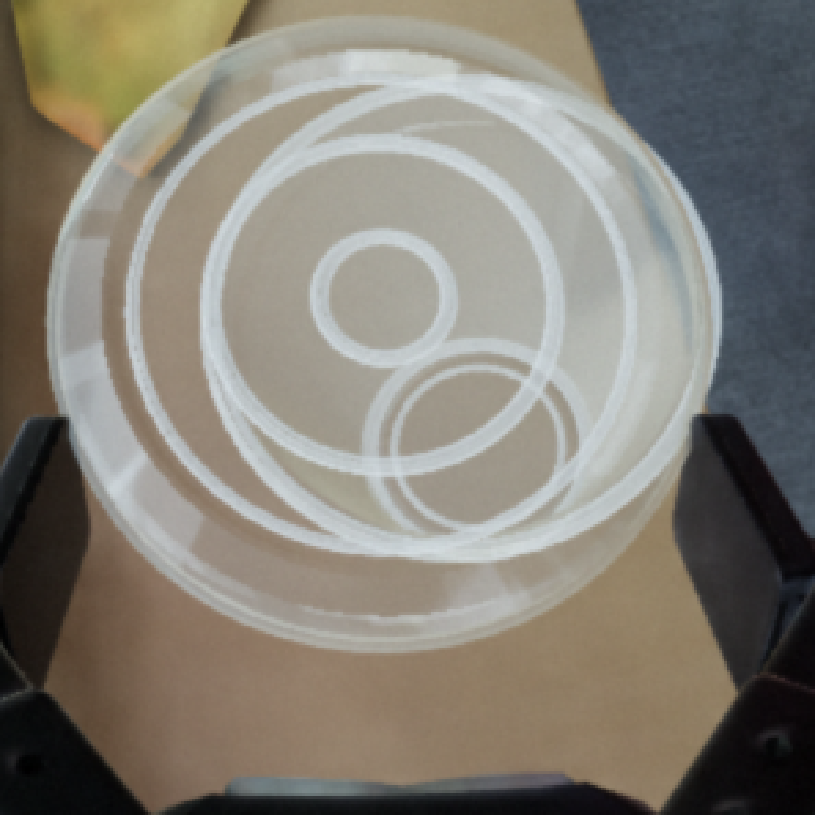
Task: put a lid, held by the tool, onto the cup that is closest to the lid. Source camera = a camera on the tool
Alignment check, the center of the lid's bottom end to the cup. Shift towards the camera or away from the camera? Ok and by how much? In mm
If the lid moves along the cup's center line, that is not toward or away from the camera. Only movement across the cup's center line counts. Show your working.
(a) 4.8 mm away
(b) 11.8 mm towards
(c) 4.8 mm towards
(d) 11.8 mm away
Leading end at (381, 314), cup at (456, 296)
Gap along the axis ≈ 30.6 mm
Pushed straight on, it lands at (402, 374)
Its miss has a component of 63.9 px towards the camera
Scale that way ≈ 5.43 px/mm
Offset = 63.9 / 5.43 = 11.8 mm
=> d

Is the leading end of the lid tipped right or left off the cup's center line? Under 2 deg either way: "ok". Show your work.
Leading end at (381, 314)
10 mm back along its center line: (385, 291)
If it were straight, that would be at (373, 290)
The difference has a component of 11.6 px right
At about 7.32 px/mm, that's 11.6 / 7.32 = 1.6 mm
Its back end leans asin(1.6 / 10) = 9° that way, so its leading end points left
=> left

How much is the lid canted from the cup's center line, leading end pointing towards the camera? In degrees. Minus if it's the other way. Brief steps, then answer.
Leading end at (381, 314)
10 mm back along its center line: (385, 291)
If it were straight, that would be at (373, 290)
The difference has a component of 3.6 px towards the camera
At about 6.77 px/mm, that's 3.6 / 6.77 = 0.5 mm
Its back end leans asin(0.5 / 10) = 3° that way, so its leading end points away from the camera
=> -3

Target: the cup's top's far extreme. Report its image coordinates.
(401, 78)
